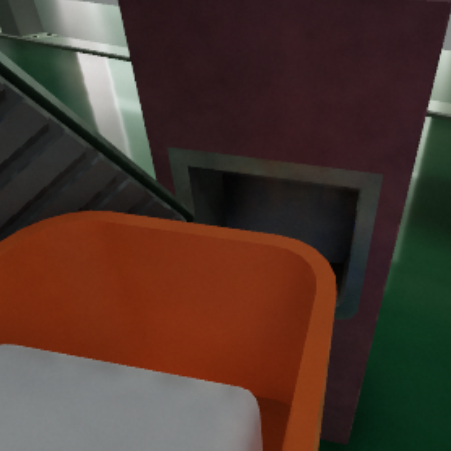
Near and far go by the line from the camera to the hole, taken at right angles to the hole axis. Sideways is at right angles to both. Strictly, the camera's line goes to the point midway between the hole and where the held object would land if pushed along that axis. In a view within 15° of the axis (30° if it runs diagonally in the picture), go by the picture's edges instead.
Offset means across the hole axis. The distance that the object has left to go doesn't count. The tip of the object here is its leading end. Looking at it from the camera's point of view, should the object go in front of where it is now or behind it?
behind
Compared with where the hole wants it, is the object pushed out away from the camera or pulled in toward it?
Pulled in
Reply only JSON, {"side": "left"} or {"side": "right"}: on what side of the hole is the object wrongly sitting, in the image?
{"side": "left"}
